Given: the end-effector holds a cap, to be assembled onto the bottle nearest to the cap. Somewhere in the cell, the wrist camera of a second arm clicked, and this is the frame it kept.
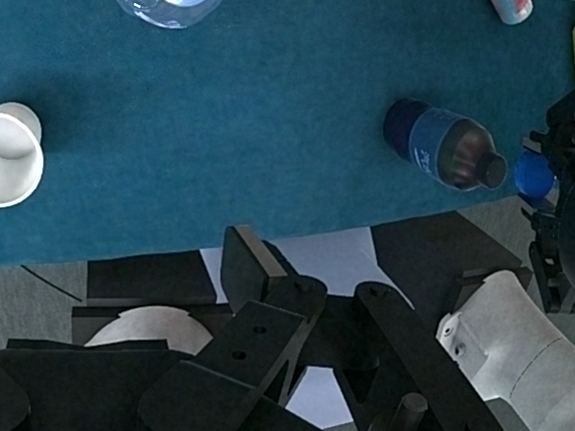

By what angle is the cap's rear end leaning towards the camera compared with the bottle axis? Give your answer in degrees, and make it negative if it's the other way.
25.7

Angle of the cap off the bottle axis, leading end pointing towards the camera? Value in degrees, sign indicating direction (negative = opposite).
-25.7

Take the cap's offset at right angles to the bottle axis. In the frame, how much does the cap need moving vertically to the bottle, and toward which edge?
14 mm, toward the bottom edge

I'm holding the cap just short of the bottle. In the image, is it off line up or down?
up
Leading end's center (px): (532, 171)
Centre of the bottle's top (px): (497, 173)
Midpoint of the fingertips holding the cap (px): (533, 172)
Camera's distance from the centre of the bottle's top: 41.8 cm
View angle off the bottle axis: 52.5°
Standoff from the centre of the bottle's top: 36 mm
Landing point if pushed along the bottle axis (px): (501, 155)
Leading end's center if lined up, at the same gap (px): (527, 190)
